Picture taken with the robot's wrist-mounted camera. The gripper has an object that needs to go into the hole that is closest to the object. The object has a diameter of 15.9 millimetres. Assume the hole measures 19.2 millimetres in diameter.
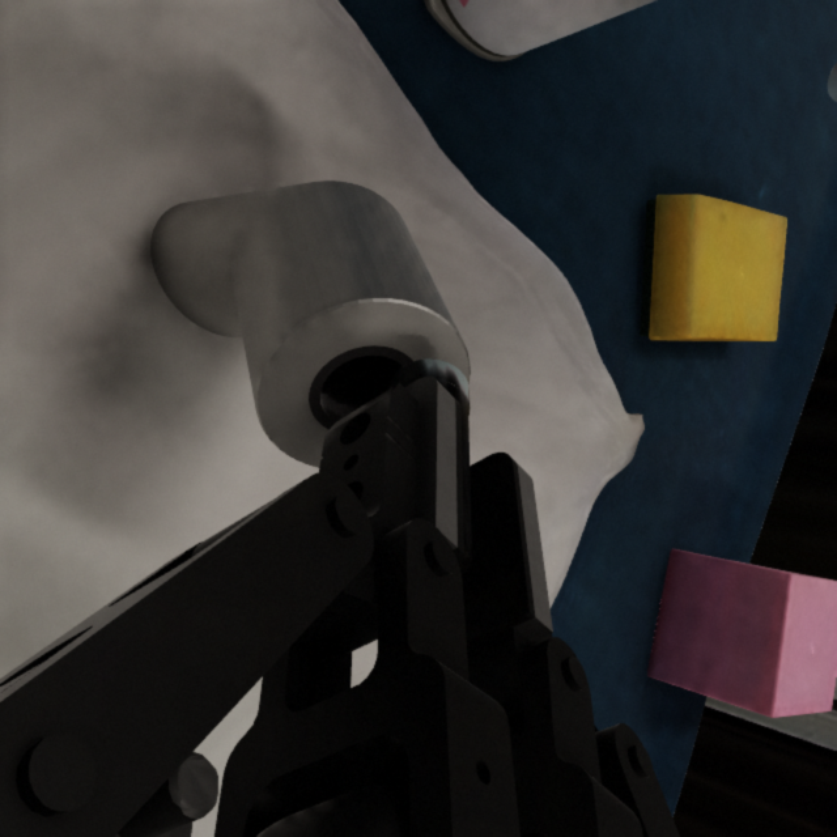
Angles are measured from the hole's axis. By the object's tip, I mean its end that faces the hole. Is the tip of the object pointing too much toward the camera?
No

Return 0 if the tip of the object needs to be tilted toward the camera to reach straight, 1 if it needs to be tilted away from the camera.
0

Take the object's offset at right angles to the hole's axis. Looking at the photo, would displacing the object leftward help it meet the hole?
Yes

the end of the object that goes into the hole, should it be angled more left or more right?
left

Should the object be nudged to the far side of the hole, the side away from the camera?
Yes

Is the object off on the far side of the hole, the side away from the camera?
No

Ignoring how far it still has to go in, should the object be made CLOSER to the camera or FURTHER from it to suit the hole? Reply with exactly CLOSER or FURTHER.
FURTHER
